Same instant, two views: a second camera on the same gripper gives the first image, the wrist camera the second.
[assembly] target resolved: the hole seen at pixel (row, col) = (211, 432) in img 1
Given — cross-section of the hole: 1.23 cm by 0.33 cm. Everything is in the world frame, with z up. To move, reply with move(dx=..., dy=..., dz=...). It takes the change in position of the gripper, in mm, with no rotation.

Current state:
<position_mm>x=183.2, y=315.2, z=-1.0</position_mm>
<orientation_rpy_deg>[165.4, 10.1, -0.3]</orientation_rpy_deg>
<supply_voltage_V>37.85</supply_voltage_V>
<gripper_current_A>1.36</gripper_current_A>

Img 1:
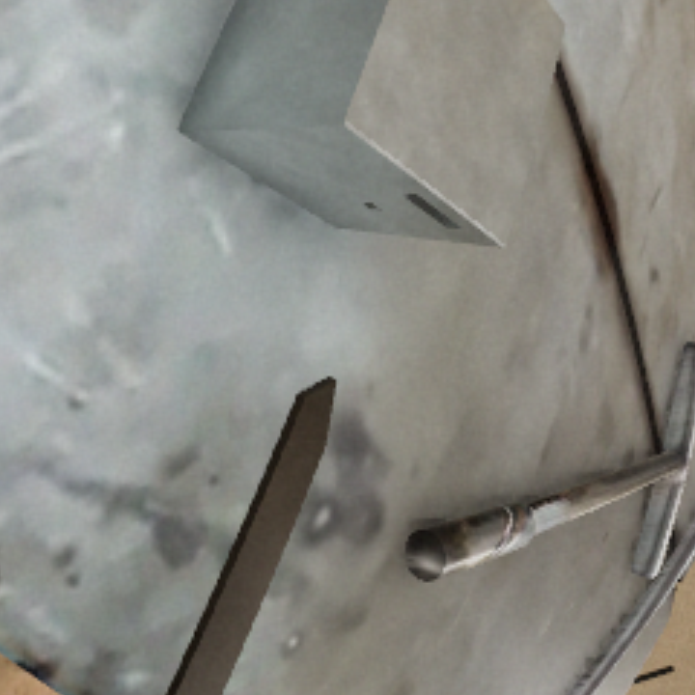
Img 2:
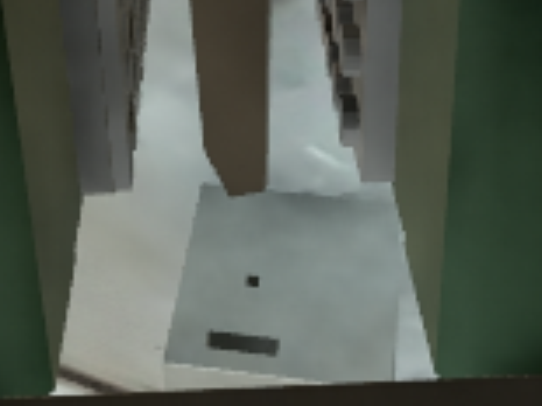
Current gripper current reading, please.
1.36 A
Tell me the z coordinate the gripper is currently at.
-1.0
